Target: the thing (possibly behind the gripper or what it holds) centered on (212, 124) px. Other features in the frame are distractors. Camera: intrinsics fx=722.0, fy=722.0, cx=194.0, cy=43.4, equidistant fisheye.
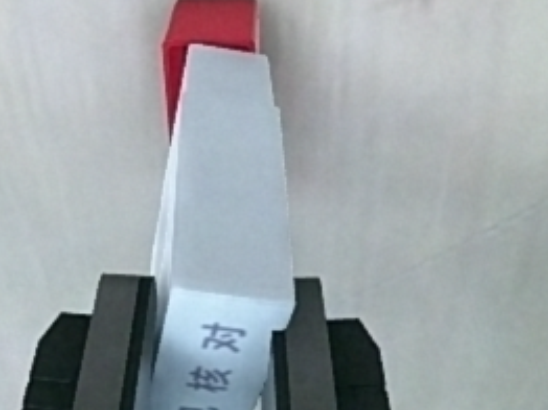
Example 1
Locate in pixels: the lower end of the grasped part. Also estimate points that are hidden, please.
(212, 127)
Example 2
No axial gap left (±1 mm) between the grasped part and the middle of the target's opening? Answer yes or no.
Yes
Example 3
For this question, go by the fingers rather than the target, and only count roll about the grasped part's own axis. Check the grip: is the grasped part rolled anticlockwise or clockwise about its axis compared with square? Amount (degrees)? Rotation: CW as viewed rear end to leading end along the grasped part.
10° clockwise
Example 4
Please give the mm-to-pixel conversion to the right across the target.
5.1
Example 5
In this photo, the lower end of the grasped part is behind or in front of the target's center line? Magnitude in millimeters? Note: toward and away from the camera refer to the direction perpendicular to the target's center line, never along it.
0.1 mm in front
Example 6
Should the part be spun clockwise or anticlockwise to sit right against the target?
anticlockwise
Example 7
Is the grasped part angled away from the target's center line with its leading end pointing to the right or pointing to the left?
Left
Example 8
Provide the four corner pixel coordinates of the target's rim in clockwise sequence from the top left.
(166, 44), (250, 44), (252, 196), (178, 194)
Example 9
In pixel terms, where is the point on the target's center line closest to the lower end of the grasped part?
(211, 127)
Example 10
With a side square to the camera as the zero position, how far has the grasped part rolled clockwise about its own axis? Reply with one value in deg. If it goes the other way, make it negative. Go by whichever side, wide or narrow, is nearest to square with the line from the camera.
9
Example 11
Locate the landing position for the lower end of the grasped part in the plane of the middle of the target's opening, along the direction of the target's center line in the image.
(213, 124)
